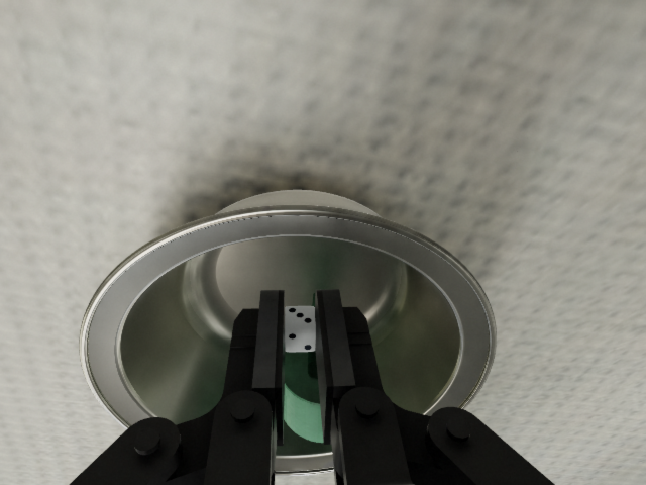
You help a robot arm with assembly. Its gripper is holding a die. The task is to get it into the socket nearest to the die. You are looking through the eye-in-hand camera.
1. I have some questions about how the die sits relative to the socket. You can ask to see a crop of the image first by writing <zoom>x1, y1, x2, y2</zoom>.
<zoom>220, 290, 380, 450</zoom>
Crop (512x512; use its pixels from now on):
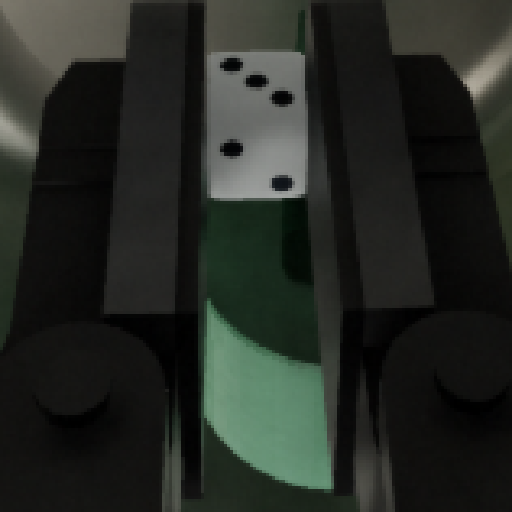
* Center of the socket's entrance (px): [340, 234]
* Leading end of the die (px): [256, 165]
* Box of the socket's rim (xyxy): [280, 187, 403, 285]
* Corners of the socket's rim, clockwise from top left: [280, 189], [393, 187], [403, 282], [282, 285]
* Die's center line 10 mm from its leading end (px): [256, 90]
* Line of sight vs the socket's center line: 38°
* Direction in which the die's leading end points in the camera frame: [-0.03, 0.83, 0.55]
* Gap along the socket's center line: 14.1 mm
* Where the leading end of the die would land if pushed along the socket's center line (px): [256, 255]
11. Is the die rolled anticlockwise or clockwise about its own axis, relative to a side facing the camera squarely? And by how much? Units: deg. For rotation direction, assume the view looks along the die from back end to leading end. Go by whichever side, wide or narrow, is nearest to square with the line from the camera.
1° anticlockwise
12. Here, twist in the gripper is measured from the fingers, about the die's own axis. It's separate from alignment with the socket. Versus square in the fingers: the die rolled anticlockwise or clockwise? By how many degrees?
1° clockwise
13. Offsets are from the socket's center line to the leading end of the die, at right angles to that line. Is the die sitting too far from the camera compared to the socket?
No
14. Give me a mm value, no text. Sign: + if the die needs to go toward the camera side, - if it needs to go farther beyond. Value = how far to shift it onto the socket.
-2.9
